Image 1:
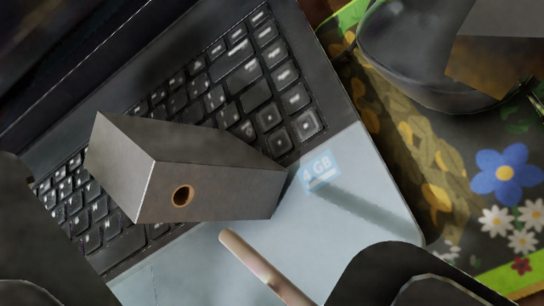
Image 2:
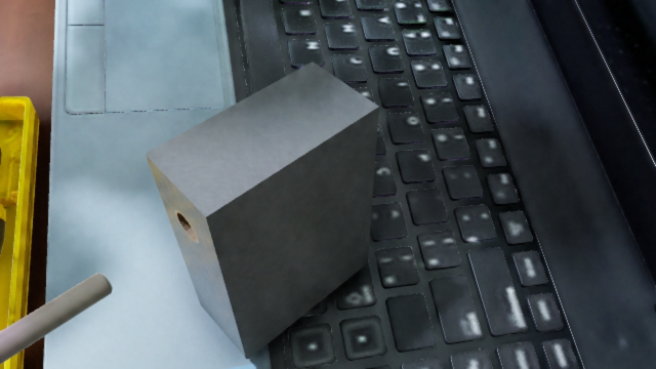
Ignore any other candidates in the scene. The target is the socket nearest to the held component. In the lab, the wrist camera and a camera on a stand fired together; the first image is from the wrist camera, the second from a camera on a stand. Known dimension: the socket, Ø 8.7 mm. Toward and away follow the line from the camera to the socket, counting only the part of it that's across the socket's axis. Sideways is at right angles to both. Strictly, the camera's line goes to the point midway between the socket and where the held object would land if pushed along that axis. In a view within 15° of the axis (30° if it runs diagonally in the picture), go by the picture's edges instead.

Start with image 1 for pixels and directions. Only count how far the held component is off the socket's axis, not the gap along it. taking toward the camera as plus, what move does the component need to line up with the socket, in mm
+9 mm
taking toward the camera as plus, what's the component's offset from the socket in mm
-9 mm
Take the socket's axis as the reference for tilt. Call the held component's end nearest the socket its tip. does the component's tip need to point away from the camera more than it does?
no
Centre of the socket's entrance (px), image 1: [182, 196]
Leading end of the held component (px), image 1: [224, 233]
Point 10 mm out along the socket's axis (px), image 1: [195, 207]
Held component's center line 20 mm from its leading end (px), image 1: [253, 260]
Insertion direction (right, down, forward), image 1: [-0.64, -0.40, 0.66]
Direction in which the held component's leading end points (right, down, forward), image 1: [-0.59, -0.35, 0.72]
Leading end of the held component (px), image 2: [107, 280]
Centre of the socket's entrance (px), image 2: [186, 226]
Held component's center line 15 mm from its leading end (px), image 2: [51, 315]
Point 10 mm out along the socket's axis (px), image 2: [153, 247]
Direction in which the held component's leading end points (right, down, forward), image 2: [0.71, -0.48, 0.51]
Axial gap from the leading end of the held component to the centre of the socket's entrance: 23 mm
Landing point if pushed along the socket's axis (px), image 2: [182, 232]
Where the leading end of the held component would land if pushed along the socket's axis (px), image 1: [194, 206]
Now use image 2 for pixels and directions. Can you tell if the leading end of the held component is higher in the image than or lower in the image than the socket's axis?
Lower
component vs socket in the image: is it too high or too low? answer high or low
low
